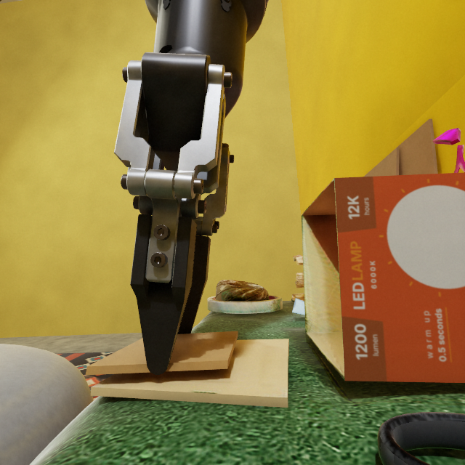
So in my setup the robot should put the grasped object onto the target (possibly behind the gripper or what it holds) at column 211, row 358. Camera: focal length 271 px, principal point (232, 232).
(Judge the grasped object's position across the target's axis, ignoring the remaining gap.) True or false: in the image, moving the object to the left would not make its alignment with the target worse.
False

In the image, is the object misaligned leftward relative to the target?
Yes
